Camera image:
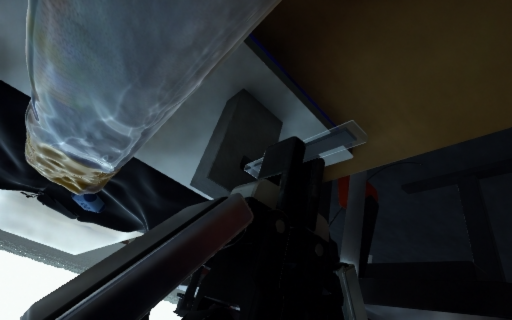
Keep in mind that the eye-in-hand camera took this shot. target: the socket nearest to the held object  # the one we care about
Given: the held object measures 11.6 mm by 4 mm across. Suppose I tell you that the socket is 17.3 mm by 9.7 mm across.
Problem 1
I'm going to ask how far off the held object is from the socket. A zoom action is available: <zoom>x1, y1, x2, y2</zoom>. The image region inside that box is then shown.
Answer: <zoom>210, 110, 310, 210</zoom>
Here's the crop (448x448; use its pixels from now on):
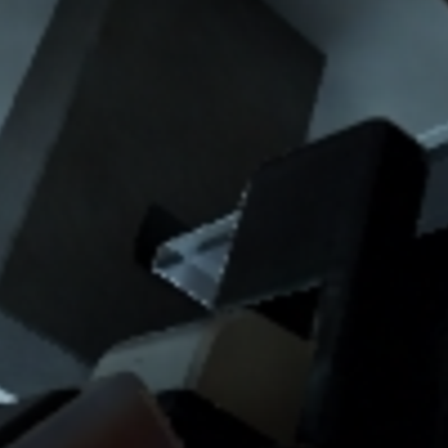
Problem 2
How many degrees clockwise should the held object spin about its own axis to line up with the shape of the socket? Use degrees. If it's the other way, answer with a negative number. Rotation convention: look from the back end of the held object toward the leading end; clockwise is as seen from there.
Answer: 1
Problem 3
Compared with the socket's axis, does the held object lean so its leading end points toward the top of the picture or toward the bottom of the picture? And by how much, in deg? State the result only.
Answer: 0°
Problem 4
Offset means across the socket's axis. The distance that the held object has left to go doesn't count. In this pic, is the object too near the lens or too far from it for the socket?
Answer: Too near
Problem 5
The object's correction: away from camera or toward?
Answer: Away from the camera.
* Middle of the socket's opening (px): (188, 262)
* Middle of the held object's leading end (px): (185, 279)
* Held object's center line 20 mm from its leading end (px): (291, 238)
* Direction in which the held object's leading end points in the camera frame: [-0.65, 0.27, 0.71]
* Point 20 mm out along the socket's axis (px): (294, 220)
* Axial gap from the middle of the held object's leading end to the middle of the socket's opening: 1 mm
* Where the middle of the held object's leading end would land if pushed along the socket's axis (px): (181, 280)
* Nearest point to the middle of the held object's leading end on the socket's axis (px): (192, 260)
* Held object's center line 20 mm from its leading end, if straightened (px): (293, 237)
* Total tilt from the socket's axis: 1°
